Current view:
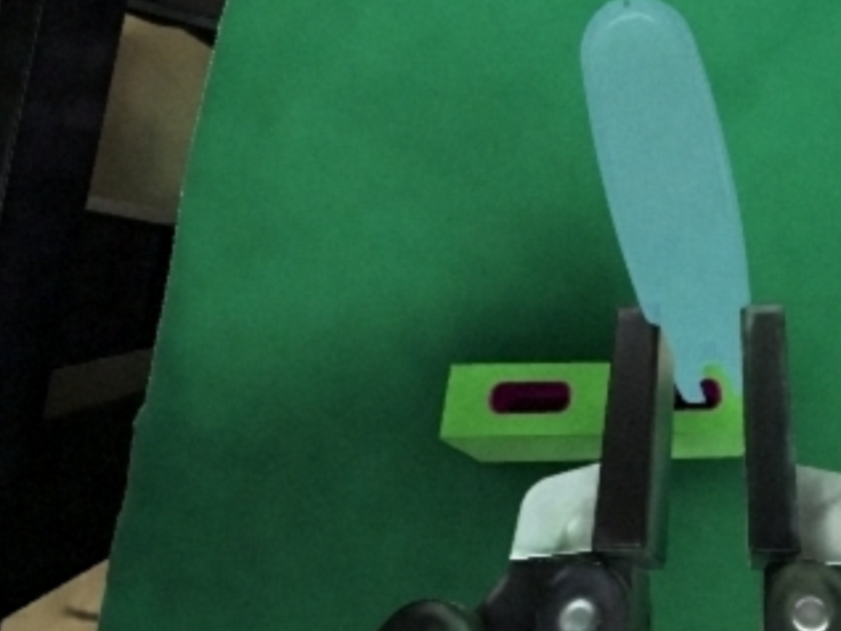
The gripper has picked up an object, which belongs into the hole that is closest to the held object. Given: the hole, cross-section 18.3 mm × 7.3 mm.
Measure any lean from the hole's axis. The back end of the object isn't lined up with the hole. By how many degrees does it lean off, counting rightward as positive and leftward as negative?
-5°
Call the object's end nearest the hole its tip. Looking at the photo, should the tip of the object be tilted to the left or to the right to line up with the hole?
To the left.
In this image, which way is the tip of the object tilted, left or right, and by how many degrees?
Right, 5 degrees
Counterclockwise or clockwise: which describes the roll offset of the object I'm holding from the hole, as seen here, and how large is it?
Counterclockwise, 11°.
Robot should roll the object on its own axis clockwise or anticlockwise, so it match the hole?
clockwise
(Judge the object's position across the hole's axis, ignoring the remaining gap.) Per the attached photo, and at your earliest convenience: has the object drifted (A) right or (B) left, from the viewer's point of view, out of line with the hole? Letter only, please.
A
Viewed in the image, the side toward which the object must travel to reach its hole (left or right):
Left
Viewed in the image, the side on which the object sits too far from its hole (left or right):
Right
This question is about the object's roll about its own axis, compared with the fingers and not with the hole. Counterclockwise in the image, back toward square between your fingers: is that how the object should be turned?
No
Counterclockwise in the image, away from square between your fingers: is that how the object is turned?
Yes
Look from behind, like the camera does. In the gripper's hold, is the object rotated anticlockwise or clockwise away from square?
It's rotated anticlockwise by 12 degrees.
